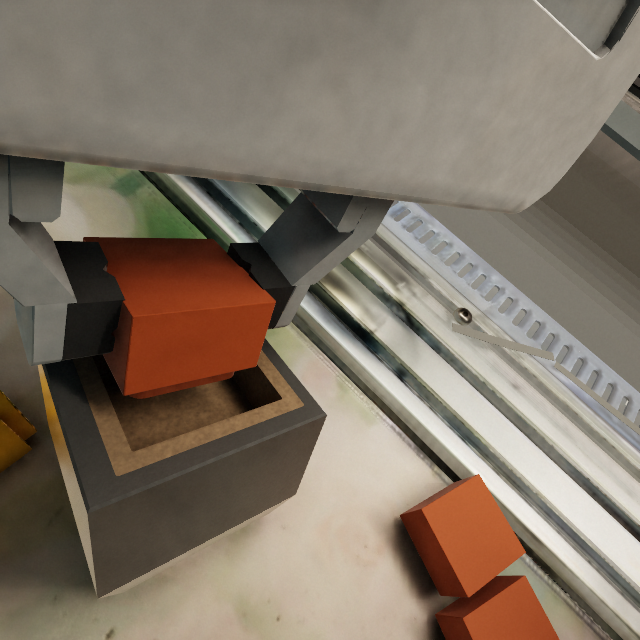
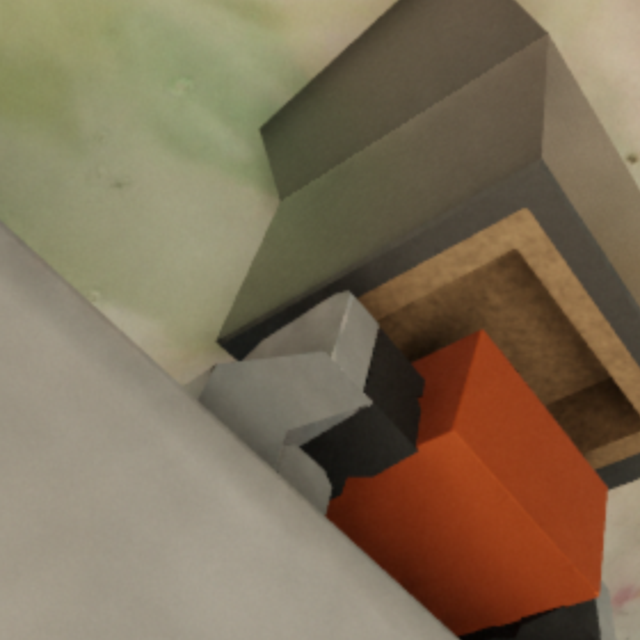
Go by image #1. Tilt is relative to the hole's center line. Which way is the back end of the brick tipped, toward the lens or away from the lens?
Away from the lens
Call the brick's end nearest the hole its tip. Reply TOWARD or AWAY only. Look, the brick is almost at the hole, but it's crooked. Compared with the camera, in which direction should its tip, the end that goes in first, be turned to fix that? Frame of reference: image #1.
AWAY
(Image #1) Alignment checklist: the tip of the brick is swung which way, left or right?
left
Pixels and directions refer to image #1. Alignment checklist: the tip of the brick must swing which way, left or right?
right
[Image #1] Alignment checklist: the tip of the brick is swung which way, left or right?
left
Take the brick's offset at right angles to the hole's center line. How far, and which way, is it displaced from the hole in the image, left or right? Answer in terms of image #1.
4.5 mm left
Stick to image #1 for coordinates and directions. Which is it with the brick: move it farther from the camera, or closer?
Move it closer to the camera, 3.0 mm.
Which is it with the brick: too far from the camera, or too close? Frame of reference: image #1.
Too far from the camera, 3.0 mm.
